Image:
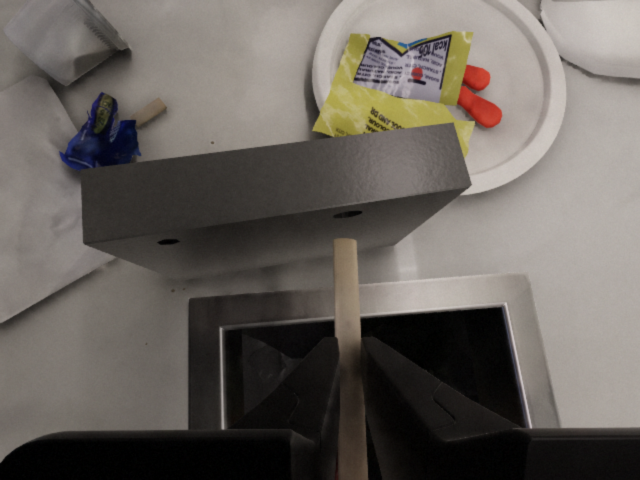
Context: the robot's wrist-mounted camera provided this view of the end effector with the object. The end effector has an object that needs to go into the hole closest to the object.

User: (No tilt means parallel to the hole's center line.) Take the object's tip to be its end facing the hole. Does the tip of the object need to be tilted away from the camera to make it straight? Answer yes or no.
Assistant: no

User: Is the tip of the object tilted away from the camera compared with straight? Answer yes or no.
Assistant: yes

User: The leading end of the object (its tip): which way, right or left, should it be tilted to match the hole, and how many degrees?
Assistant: Left, 8.6°

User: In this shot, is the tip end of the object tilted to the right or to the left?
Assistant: It's tilted to the right.

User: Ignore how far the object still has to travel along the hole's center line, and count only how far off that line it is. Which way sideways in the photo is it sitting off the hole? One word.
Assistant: left

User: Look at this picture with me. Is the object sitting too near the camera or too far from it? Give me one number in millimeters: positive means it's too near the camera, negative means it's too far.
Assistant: -4 mm
